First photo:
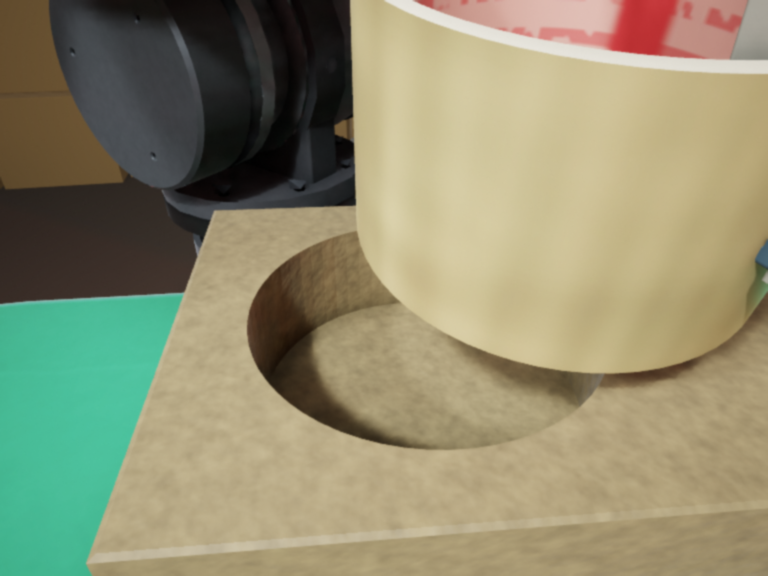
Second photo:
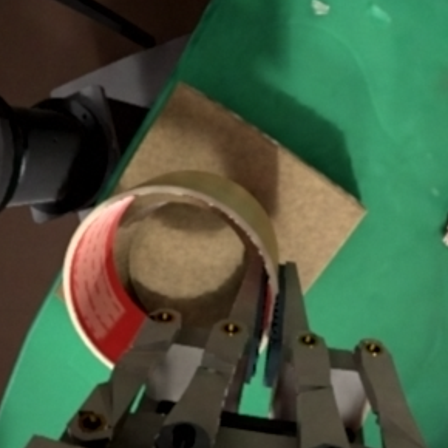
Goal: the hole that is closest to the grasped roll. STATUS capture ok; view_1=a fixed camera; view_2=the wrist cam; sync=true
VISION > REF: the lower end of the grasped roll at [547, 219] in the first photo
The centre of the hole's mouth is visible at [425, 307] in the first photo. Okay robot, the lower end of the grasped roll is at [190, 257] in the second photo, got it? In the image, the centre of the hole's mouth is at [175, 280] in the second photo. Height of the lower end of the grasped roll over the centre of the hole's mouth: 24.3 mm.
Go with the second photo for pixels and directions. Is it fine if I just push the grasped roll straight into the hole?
Not yet. Tilt the grasped roll's back end 8° left and 6° up in the image, pivoting on its leading end. Shift the grasped roll 16.5 mm left and 18.3 mm down in the image. Then guide it straight in.

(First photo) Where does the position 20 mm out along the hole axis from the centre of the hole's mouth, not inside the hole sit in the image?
[430, 234]

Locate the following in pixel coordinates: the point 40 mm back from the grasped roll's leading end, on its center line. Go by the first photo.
[602, 20]

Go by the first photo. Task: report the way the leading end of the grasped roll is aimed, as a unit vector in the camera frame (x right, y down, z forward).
[-0.01, 0.72, 0.70]

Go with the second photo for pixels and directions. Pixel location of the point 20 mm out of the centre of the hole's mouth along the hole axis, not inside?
[161, 289]

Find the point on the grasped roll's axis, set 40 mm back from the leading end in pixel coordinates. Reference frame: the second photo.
[170, 288]

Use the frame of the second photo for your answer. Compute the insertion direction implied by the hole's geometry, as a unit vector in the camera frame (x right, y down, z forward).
[0.38, -0.12, 0.92]

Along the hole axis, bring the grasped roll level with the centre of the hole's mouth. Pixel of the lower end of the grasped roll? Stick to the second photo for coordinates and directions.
[205, 248]

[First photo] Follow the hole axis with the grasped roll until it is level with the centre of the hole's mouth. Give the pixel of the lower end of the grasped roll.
[529, 311]
